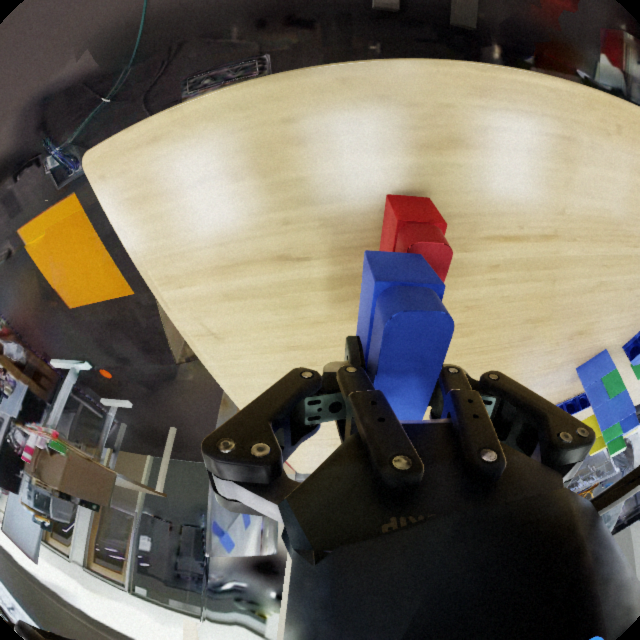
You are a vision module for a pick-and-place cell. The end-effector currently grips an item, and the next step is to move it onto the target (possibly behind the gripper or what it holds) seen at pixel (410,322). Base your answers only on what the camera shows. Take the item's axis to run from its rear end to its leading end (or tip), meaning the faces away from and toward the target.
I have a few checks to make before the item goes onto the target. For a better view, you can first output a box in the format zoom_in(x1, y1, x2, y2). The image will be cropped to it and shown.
zoom_in(220, 140, 540, 460)
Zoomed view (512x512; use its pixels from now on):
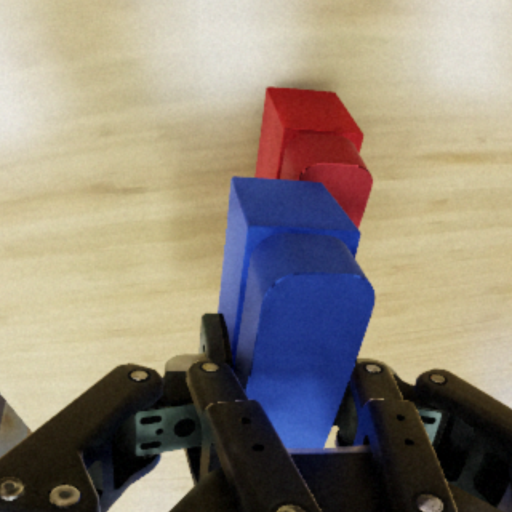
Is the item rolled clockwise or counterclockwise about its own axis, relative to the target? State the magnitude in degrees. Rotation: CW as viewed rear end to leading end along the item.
Clockwise, 1°
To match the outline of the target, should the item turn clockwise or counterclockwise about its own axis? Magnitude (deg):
Counterclockwise, 1°
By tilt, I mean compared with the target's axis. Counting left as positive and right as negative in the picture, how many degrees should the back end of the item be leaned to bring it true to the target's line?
4°
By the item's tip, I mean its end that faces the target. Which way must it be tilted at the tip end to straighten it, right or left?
right
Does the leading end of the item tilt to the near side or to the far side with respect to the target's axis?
Far side
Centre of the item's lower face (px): (254, 334)
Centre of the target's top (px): (304, 292)
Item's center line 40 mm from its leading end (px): (270, 408)
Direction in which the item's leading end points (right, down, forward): [0.02, -0.53, 0.85]
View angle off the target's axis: 49°
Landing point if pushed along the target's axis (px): (250, 301)
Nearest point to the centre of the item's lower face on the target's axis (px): (312, 324)
